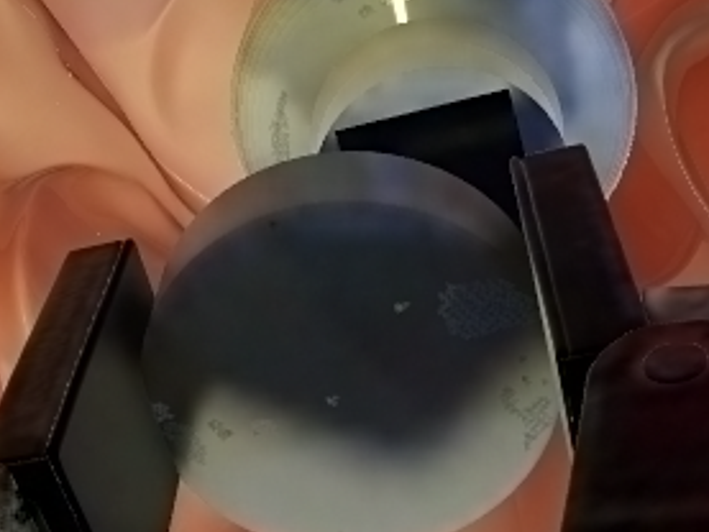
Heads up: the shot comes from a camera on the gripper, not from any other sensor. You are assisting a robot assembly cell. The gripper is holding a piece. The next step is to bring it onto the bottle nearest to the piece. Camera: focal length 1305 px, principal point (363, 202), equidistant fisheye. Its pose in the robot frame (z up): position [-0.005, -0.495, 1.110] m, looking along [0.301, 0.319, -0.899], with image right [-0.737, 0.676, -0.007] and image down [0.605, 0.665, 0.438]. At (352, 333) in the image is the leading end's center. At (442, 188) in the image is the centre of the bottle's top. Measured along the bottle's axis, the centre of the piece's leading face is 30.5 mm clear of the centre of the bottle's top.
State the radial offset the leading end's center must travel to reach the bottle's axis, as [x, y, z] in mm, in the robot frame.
[-8.7, 5.9, 0.0]

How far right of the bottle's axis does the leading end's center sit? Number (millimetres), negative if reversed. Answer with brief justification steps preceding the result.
Leading end at (352, 333), bottle at (442, 188)
Gap along the axis ≈ 30.5 mm
Pushed straight on, it lands at (356, 199)
Its miss has a component of 87.2 px left
Scale that way ≈ 8.35 px/mm
Offset = 87.2 / 8.35 = 10.4 mm
Final answer: -10.4

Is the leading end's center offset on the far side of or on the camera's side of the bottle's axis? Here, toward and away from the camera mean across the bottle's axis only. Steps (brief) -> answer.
Leading end at (352, 333), bottle at (442, 188)
Gap along the axis ≈ 30.5 mm
Pushed straight on, it lands at (356, 199)
Its miss has a component of 7.3 px away from the camera
Scale that way ≈ 7.52 px/mm
Offset = 7.3 / 7.52 = 1.0 mm
Final answer: far side

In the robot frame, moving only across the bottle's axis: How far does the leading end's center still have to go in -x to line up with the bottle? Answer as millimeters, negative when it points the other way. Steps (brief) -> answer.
Move right ≈ 10.4 mm, along [-0.77, 0.64, 0.00]
Move away from the camera ≈ -1.0 mm, along [0.64, 0.77, 0.00]
x: 10.4 × -0.77 + -1.0 × 0.64 = -8.6 mm
Final answer: 8.6

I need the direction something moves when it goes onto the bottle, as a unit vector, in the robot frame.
[0.00, 0.00, -1.00]

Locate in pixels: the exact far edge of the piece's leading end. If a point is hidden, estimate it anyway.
(362, 488)

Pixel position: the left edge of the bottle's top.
(311, 193)

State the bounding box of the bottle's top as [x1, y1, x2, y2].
[313, 66, 572, 300]

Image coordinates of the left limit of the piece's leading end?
(156, 339)

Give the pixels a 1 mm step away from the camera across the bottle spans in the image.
7.5

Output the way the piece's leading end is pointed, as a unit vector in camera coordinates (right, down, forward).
[0.00, -0.43, 0.90]

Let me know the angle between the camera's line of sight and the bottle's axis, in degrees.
26°

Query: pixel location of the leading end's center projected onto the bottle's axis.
(457, 320)
